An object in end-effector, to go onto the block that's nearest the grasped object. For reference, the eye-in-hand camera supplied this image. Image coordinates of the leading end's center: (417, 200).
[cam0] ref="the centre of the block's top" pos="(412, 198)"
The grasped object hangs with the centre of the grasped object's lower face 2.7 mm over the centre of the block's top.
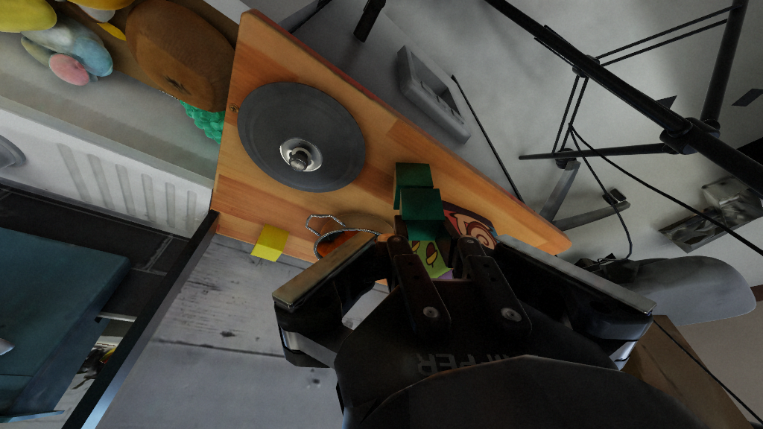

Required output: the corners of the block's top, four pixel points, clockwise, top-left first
(396, 184), (434, 186), (426, 211), (393, 210)
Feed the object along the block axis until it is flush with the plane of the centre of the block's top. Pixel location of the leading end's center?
(417, 198)
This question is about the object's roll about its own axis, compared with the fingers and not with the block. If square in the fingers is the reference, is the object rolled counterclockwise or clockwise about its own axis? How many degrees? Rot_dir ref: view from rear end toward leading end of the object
Counterclockwise, 2 degrees
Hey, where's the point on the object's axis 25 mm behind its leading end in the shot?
(420, 226)
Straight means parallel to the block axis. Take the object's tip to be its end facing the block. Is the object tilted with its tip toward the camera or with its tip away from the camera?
It's tilted 4° with its tip toward the camera.
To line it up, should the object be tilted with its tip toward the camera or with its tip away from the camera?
Tilt it 4° with its tip away from the camera.
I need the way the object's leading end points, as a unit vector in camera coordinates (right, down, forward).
[0.01, -0.80, 0.60]
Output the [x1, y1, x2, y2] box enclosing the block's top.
[393, 184, 434, 211]
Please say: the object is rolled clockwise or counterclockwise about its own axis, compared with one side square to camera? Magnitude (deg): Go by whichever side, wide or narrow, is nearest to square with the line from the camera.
Clockwise, 11 degrees
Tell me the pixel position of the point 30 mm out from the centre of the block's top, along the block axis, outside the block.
(415, 227)
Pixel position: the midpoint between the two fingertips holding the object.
(419, 225)
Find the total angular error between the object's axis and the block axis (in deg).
4 degrees
